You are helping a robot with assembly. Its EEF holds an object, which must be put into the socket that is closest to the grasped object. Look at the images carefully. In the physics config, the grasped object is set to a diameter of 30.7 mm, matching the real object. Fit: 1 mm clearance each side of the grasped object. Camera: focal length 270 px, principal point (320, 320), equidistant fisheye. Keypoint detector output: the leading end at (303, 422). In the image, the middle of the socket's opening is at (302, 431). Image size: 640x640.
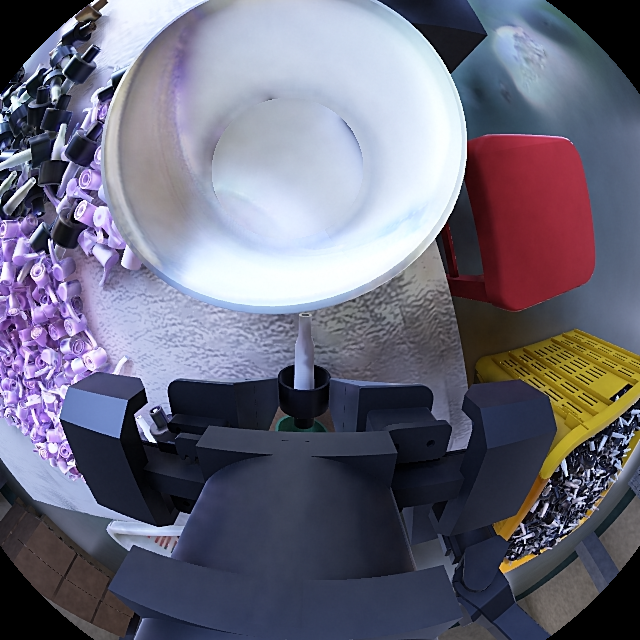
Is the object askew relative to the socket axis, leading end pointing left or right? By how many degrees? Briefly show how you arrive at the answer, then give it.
Leading end at (303, 422)
50 mm back along its center line: (304, 353)
If it were straight, that would be at (323, 354)
The difference has a component of 18.2 px left
At about 1.81 px/mm, that's 18.2 / 1.81 = 10.1 mm
Its back end leans asin(10.1 / 50) = 12° that way, so its leading end points right
Answer: Right, 12°
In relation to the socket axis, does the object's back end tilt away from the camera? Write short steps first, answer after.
Leading end at (303, 422)
50 mm back along its center line: (304, 353)
If it were straight, that would be at (323, 354)
The difference has a component of 2.1 px towards the camera
At about 0.75 px/mm, that's 2.1 / 0.75 = 2.8 mm
Its back end leans asin(2.8 / 50) = 3° that way, so its leading end points away from the camera
Answer: No
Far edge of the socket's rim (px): (306, 417)
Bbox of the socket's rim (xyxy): [278, 416, 326, 449]
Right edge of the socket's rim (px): (327, 438)
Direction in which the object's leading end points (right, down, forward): [-0.04, 0.94, 0.33]
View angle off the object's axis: 49°
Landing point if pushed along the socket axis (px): (301, 429)
